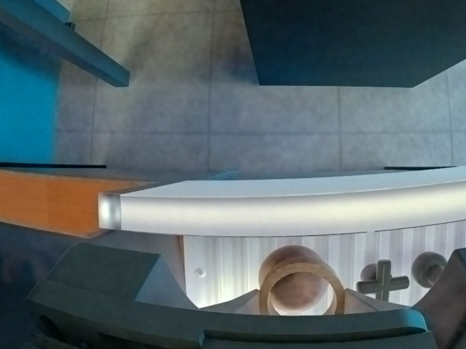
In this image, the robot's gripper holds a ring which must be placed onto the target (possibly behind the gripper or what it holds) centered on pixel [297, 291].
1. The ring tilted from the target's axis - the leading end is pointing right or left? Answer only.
Right
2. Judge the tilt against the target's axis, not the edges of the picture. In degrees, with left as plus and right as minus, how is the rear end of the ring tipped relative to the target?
+4°
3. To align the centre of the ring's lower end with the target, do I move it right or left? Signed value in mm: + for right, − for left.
-1.8
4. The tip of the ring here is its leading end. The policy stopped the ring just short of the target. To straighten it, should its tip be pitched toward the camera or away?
Its tip should be pitched toward the camera.
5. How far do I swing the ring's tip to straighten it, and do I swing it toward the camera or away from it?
6°, toward the camera
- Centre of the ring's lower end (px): (301, 294)
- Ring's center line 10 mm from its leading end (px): (301, 300)
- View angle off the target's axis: 23°
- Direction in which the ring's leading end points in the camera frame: [0.06, 0.24, 0.97]
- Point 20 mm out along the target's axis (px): (301, 307)
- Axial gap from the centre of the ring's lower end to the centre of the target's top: 4.4 mm
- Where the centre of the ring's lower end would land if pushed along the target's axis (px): (300, 291)
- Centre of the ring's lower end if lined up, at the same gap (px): (298, 294)
